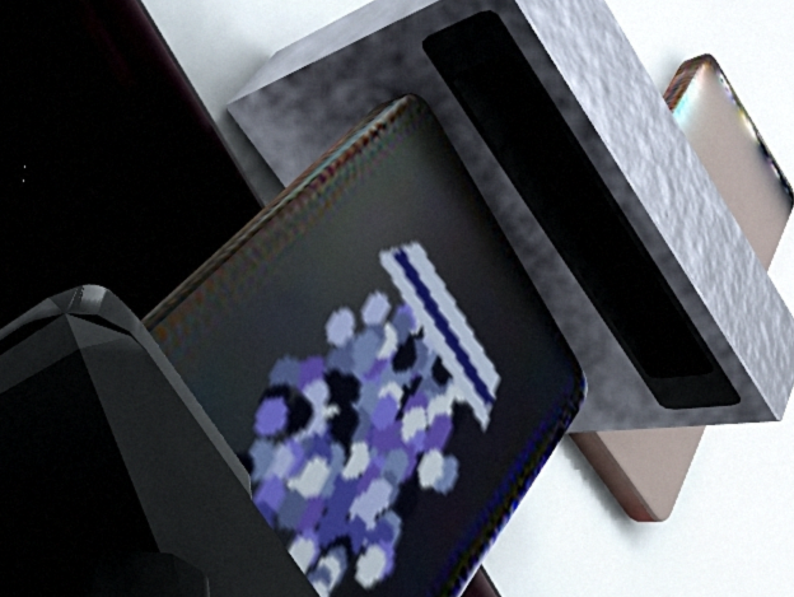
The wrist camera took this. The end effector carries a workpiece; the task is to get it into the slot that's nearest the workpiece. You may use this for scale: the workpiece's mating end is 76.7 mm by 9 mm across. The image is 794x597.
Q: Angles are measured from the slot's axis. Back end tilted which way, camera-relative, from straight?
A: Toward the camera.
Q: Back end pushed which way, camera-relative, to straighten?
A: Away from the camera.
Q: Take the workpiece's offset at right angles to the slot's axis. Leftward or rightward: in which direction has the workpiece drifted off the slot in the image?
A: Leftward
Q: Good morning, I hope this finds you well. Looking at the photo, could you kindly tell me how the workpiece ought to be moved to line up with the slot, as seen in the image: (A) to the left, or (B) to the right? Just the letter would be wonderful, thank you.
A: B
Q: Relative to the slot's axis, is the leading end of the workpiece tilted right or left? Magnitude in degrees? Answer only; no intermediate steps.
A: Right, 5°
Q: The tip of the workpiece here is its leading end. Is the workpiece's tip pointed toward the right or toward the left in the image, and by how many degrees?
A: Toward the right, 5°
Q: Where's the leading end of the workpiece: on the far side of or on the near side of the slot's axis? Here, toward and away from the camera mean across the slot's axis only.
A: Far side
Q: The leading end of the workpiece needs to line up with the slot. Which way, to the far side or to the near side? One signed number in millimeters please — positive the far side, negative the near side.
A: -9.2
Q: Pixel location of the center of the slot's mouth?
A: (586, 228)
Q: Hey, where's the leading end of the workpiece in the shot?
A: (494, 244)
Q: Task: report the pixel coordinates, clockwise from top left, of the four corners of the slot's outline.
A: (449, 76), (511, 50), (716, 373), (650, 379)
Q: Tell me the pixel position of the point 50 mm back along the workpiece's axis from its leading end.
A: (371, 391)
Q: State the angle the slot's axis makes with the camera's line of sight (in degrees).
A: 44°
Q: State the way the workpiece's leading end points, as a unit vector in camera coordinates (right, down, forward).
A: [0.62, -0.56, 0.56]
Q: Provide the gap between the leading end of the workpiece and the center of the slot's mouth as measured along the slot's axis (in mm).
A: 6.9 mm
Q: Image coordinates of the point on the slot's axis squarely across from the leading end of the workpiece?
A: (574, 250)
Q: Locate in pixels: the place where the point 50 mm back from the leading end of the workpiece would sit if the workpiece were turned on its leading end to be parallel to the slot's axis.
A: (387, 415)
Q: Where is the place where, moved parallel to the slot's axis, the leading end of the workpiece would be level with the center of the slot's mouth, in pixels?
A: (506, 224)
